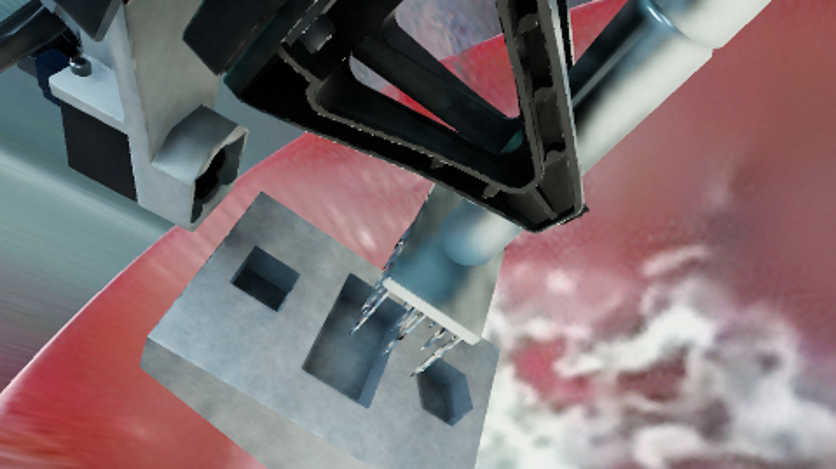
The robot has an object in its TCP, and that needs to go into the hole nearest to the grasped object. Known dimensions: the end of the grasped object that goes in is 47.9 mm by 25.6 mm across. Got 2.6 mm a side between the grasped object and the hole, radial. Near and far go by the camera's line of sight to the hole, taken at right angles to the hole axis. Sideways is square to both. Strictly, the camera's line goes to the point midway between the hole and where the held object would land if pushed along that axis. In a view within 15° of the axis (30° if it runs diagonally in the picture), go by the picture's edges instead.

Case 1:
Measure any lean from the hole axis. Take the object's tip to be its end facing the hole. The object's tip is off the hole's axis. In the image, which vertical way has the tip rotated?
Down

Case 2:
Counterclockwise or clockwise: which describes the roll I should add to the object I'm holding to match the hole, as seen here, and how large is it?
Counterclockwise, 3.1°.

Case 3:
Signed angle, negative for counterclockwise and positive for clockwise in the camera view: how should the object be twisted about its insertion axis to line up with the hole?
-3.1°

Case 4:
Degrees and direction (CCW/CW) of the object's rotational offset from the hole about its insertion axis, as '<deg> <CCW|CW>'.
3.1 CW

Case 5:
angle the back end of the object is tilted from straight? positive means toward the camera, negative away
-3.1°

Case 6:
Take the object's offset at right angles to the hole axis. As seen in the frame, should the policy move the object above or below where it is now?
Above

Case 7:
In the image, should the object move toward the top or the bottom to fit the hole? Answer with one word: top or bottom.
top

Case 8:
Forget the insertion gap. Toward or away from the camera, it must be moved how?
Away from the camera

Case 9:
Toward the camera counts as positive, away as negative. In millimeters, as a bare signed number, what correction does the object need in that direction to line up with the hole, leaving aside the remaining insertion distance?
-4.2

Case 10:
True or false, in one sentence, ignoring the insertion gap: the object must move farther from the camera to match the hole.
True, it must move farther from the camera.
